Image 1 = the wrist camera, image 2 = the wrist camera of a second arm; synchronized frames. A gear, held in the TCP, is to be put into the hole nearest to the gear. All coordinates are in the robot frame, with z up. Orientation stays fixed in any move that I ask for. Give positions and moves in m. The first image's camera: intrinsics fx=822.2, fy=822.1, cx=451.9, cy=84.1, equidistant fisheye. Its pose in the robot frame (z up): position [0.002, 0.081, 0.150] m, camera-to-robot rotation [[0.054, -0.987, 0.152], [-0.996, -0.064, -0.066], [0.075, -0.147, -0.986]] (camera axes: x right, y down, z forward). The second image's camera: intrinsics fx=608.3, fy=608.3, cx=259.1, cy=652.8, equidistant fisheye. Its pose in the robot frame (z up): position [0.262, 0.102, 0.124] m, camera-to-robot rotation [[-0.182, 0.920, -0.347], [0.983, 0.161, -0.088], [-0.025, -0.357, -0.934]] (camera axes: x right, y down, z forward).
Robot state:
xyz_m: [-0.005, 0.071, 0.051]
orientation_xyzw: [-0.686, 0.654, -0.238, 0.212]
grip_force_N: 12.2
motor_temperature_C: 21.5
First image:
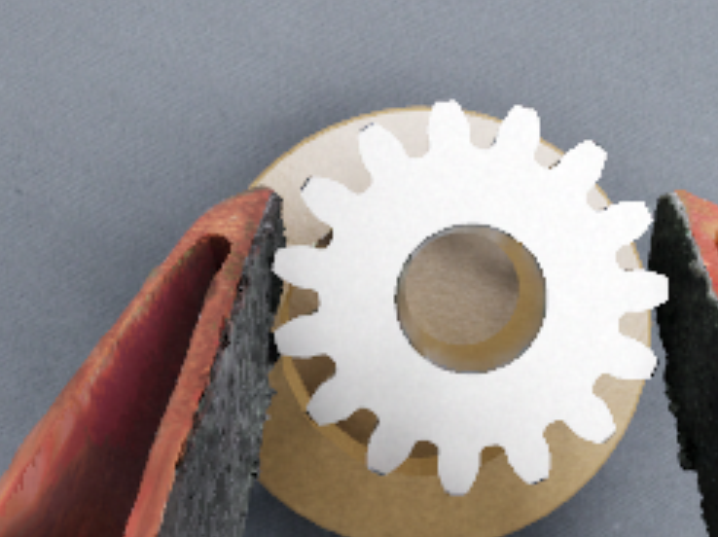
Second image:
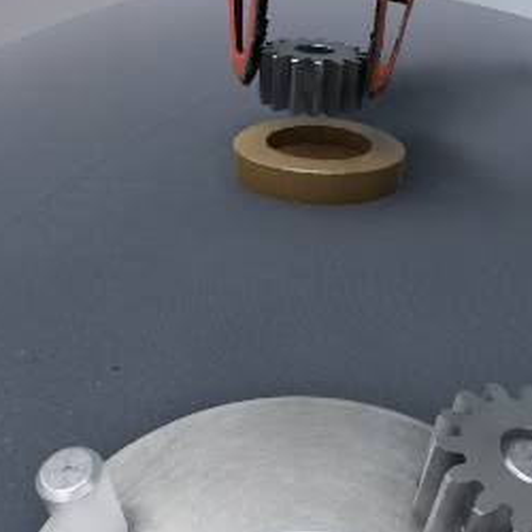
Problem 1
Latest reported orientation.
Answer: [-0.686, 0.654, -0.238, 0.212]
